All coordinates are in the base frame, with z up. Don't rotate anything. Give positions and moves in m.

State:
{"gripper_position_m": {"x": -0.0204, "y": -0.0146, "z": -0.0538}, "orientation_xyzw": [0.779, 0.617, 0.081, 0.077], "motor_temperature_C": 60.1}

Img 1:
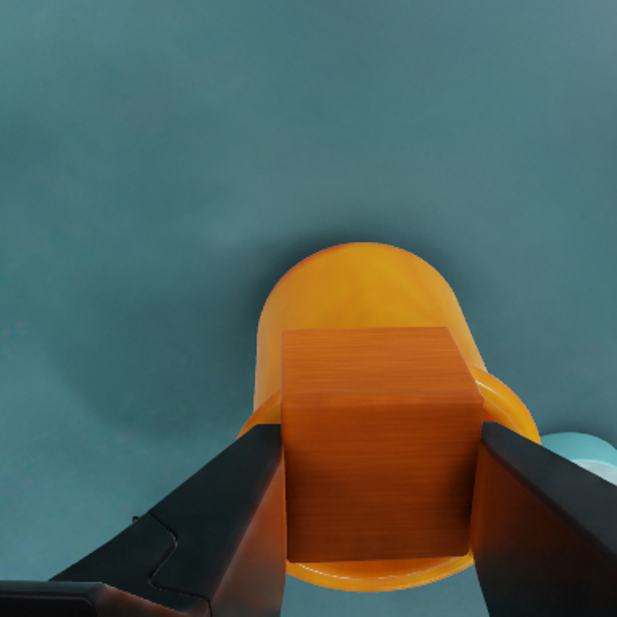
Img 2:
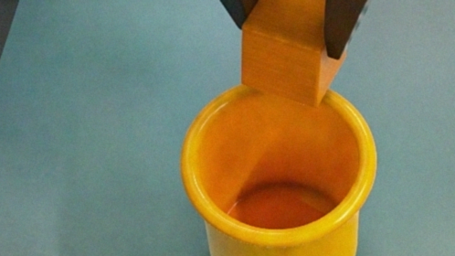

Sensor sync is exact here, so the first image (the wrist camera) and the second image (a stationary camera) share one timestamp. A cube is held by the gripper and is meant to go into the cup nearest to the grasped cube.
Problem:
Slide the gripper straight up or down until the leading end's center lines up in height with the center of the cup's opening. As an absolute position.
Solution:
{"x": -0.0204, "y": -0.0146, "z": -0.0602}

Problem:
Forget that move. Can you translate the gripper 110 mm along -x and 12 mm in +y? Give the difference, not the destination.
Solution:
{"x": -0.1100, "y": 0.0120, "z": 0.0000}

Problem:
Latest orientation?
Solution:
[0.779, 0.617, 0.081, 0.077]
